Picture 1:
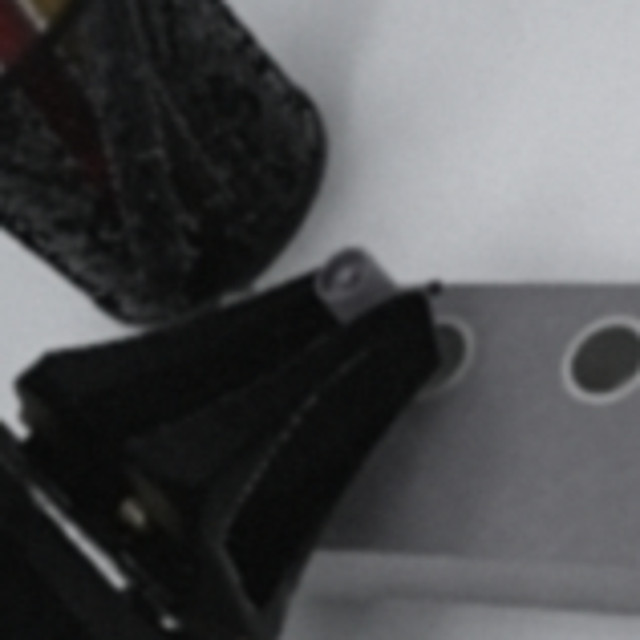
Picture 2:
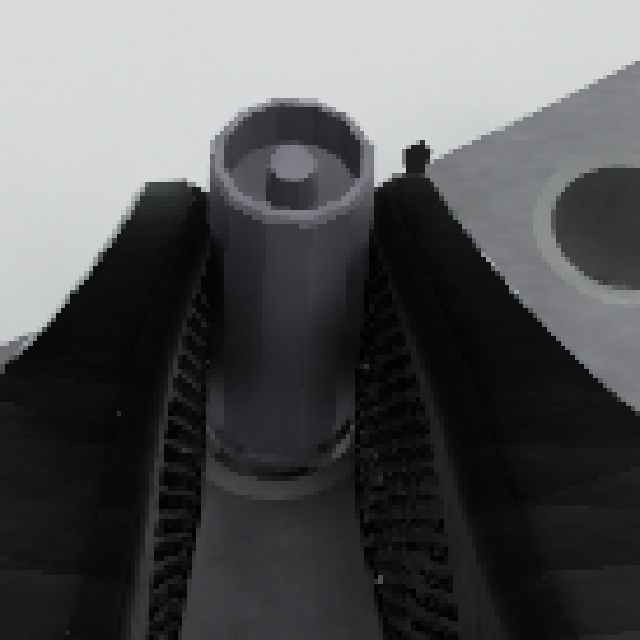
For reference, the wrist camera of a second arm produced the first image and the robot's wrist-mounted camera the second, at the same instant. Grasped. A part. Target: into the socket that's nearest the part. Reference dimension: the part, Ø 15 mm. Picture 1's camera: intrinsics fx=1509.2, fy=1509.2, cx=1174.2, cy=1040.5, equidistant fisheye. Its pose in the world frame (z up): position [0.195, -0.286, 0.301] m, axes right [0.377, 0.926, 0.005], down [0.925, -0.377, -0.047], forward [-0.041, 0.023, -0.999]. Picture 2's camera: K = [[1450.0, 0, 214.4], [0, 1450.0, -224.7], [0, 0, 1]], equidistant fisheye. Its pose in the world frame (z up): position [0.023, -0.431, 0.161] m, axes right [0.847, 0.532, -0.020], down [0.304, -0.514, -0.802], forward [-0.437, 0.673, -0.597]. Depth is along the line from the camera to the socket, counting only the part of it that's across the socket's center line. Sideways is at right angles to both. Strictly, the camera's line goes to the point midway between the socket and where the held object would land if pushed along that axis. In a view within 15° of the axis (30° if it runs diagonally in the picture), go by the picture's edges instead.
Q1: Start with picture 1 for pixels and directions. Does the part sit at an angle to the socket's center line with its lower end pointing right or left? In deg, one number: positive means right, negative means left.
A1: -2

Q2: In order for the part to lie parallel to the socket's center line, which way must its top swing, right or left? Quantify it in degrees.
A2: 2° left

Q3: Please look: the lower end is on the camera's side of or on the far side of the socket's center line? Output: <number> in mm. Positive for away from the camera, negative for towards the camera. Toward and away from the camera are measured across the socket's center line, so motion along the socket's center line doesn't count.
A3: -0.6

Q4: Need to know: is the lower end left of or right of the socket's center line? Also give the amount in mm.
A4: 2.3 mm left

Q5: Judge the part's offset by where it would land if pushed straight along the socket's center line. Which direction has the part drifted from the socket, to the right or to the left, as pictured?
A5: It has drifted to the left.
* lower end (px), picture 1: (415, 356)
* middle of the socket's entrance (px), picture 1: (431, 357)
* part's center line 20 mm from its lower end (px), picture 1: (377, 312)
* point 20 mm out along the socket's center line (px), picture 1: (391, 315)
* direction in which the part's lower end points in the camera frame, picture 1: [-0.03, 0.06, 1.00]
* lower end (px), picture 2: (279, 401)
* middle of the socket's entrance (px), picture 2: (275, 405)
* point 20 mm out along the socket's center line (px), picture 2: (278, 295)
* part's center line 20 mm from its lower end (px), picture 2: (286, 281)
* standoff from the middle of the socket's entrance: 5.0 mm
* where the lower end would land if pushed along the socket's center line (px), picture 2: (278, 425)
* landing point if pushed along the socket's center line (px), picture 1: (425, 366)
